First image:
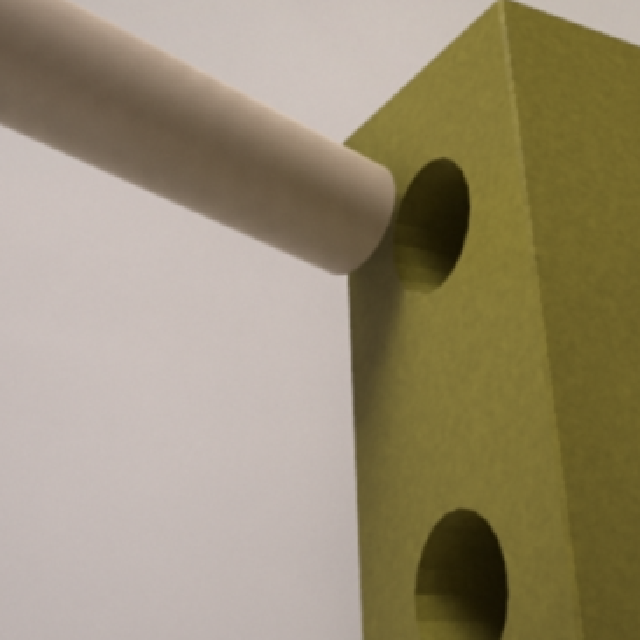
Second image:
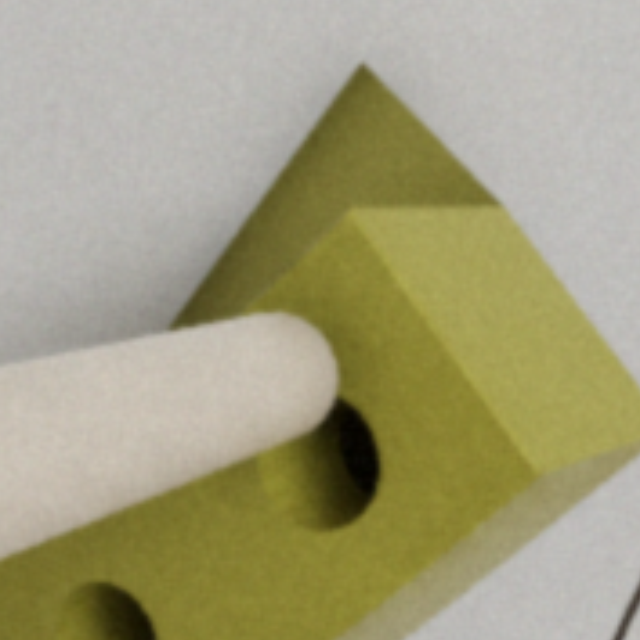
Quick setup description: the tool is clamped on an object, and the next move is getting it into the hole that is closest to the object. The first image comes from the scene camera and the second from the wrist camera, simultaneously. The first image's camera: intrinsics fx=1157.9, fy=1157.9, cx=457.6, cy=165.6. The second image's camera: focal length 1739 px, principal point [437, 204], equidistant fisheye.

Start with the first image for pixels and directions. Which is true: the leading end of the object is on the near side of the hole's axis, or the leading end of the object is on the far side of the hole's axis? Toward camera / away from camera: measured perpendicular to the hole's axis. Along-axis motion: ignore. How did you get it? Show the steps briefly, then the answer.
The first image: leading end at [357, 219], hole at [429, 226]
The second image: leading end at [276, 376], hole at [317, 461]
Let g be the gap along the axis, d the offset away from the first image's camera, and s the offset downward in the first image
s ≈ 1.2 mm
In the first image it looks 9.6 mm out along the axis: 0.86 g + 0.52 d = 9.6
In the second image it looks -11.3 mm across the axis (down is positive): -0.99 d - 0.12 s = -11.3
Solving: g = 4.3 mm, d = 11.3 mm
So: far side
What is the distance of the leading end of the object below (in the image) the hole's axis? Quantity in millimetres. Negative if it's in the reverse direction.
1.2
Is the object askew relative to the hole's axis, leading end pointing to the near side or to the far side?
far side
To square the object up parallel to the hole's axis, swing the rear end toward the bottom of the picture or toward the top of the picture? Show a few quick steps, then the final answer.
Leading end at [357, 219]
30 mm back along its center line: [158, 122]
If it were straight, that would be at [137, 172]
The difference has a component of 52.4 px toward the top of the picture
At about 8.44 px/mm, that's 52.4 / 8.44 = 6.2 mm
Its rear end leans asin(6.2 / 30) = 12° that way, so its leading end points toward the bottom of the picture
So: down
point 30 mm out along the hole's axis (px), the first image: [207, 176]
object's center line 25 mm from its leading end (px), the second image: [195, 401]
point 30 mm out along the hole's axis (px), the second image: [173, 496]
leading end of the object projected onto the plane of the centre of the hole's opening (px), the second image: [296, 373]
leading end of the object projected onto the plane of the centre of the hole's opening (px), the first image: [385, 226]
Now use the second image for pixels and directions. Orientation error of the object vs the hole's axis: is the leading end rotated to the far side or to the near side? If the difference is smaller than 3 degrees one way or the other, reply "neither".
far side
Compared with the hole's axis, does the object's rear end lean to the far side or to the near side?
near side
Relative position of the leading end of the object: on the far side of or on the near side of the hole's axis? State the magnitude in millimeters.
far side, 0.4 mm
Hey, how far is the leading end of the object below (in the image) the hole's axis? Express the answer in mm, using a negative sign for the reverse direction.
-11.3
